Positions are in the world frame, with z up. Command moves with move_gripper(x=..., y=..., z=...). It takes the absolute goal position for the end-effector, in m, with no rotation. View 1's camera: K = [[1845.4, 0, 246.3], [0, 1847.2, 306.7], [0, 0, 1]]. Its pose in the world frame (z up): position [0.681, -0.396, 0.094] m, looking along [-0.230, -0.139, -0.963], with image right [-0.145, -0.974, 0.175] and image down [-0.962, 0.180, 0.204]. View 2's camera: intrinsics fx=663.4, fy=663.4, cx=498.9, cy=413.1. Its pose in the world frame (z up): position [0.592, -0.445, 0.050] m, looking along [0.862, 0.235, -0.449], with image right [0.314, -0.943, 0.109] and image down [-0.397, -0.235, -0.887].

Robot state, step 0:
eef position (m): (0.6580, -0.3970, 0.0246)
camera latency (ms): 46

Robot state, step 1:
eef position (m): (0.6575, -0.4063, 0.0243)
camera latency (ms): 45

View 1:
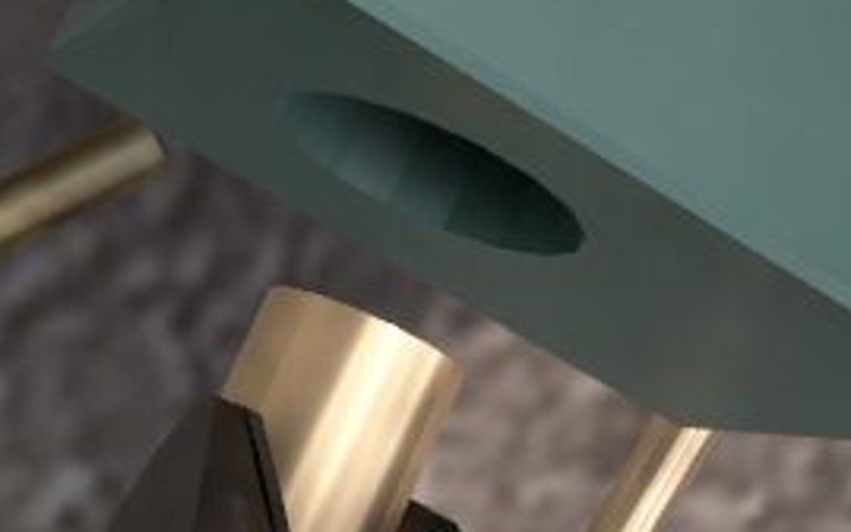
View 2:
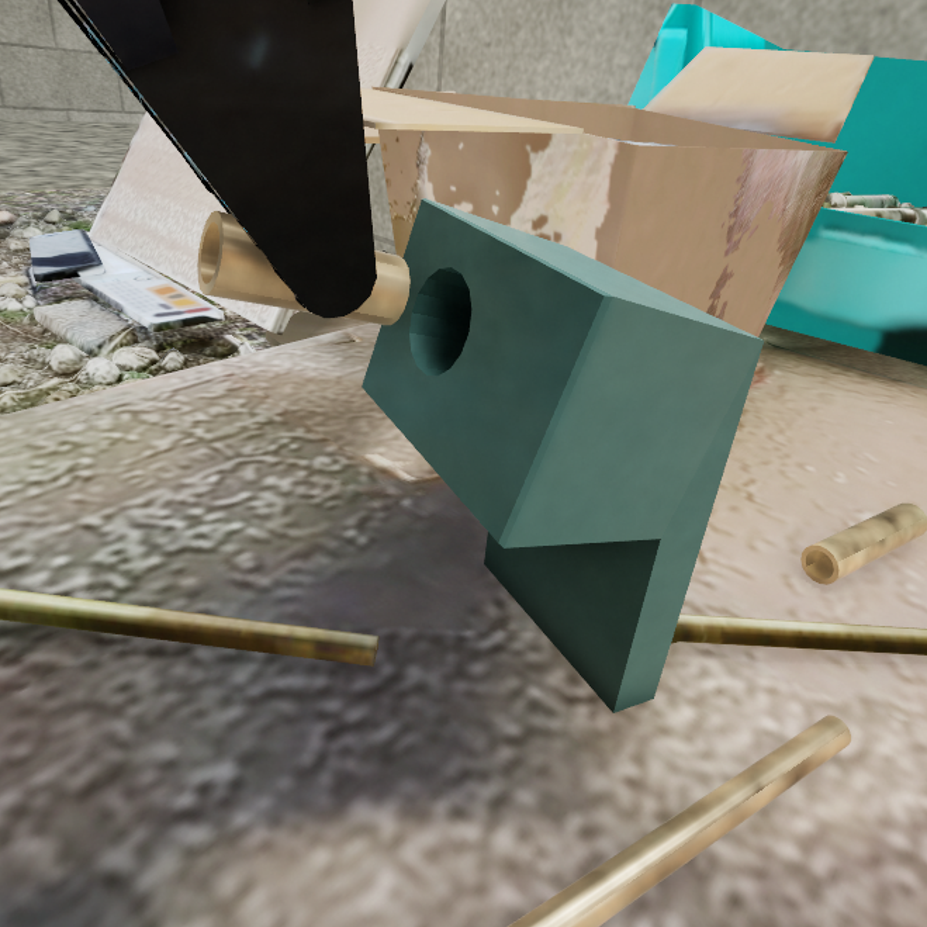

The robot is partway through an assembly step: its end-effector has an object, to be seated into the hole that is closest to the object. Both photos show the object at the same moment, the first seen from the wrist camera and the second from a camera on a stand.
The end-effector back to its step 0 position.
move_gripper(x=0.6580, y=-0.3970, z=0.0246)
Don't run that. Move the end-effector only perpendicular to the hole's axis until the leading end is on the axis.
move_gripper(x=0.6567, y=-0.4062, z=0.0219)
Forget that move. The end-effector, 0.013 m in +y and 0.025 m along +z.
move_gripper(x=0.6575, y=-0.3933, z=0.0493)
